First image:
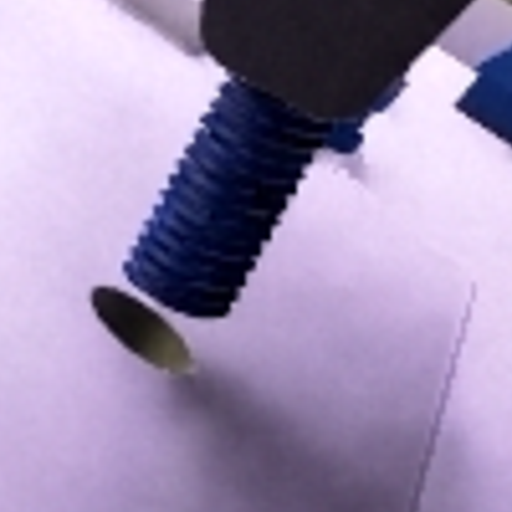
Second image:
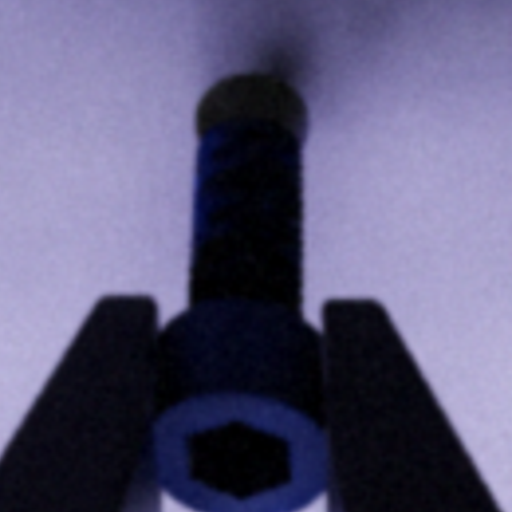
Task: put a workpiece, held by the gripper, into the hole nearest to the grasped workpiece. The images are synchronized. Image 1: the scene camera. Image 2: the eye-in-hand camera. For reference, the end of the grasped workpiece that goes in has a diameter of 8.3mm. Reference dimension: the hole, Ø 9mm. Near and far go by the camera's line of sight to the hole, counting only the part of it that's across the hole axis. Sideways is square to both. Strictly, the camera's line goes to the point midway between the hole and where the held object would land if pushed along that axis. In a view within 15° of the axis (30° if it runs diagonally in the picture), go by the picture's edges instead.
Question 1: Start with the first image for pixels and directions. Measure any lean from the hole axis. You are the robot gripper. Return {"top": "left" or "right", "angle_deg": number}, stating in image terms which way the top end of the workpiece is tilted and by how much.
{"top": "left", "angle_deg": 9}
